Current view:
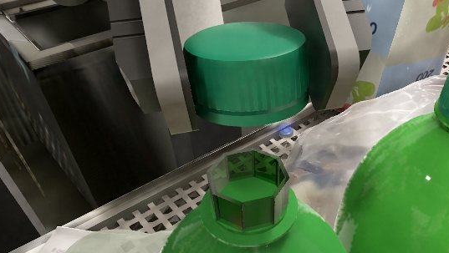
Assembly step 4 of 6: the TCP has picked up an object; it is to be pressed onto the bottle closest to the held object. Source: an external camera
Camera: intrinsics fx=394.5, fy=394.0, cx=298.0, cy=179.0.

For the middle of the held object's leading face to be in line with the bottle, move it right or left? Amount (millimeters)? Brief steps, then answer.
Lower end at (251, 98), bottle at (248, 174)
Gap along the axis ≈ 26.6 mm
Pushed straight on, it lands at (253, 169)
Its miss has a component of 5.9 px right
Scale that way ≈ 3.18 px/mm
Offset = 5.9 / 3.18 = 1.9 mm
Final answer: left, 1.9 mm
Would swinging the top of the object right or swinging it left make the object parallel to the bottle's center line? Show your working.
Lower end at (251, 98)
10 mm back along its center line: (247, 62)
If it were straight, that would be at (249, 65)
The difference has a component of 2.0 px left
At about 3.97 px/mm, that's 2.0 / 3.97 = 0.5 mm
Its top leans asin(0.5 / 10) = 3° that way, so its lower end points right
Final answer: right
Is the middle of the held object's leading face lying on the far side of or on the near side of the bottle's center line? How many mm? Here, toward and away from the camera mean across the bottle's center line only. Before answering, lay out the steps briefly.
Lower end at (251, 98), bottle at (248, 174)
Gap along the axis ≈ 26.6 mm
Pushed straight on, it lands at (253, 169)
Its miss has a component of 5.3 px to the far side
Scale that way ≈ 2.22 px/mm
Offset = 5.3 / 2.22 = 2.4 mm
Final answer: far side, 2.4 mm
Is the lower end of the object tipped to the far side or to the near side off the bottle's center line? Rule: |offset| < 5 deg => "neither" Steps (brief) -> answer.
If it were straight, the object would be seen about 56° from end-on
It's seen about 65° from end-on
Its top leans 65 - 56 = 9° to the far side, so its lower end points to the near side
Final answer: near side
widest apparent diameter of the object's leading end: 117 px
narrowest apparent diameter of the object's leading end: 50 px
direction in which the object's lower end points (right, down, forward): [0.02, 0.80, 0.60]
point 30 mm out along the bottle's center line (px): (243, 93)
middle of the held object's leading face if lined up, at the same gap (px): (244, 103)
